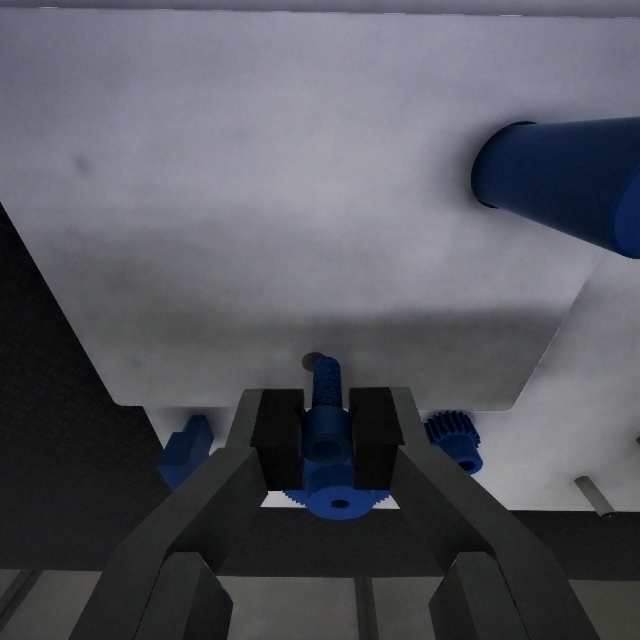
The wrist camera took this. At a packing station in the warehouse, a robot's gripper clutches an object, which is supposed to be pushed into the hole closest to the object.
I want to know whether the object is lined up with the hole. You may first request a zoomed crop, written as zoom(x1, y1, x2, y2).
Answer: zoom(240, 340, 400, 500)
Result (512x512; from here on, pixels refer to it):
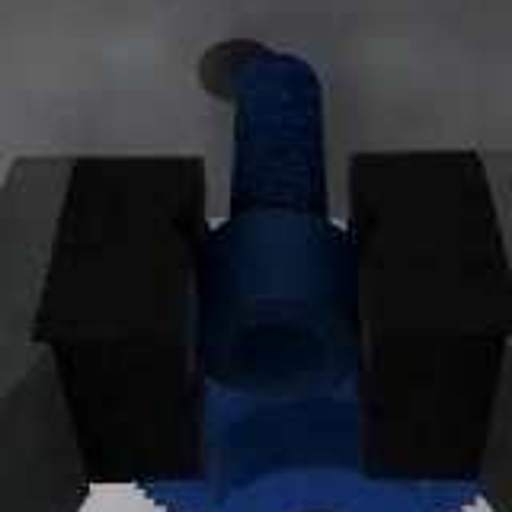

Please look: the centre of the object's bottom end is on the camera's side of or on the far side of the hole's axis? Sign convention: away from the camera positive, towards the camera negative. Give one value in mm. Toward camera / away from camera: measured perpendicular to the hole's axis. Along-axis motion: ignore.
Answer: -4.0

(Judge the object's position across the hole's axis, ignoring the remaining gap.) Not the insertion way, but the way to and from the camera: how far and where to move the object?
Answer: 4.0 mm farther from the camera

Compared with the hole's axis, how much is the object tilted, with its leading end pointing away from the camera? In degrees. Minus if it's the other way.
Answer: -1
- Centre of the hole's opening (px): (239,73)
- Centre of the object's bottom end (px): (278,85)
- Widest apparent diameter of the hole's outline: 84 px
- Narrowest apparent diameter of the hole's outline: 63 px
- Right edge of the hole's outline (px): (282,73)
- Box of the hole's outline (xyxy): [197, 40, 281, 104]
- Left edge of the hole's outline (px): (197,73)
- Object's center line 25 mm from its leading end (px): (278,318)
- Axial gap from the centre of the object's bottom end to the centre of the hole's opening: 6.2 mm
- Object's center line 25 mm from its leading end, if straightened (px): (284,316)
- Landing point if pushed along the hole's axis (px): (277,44)
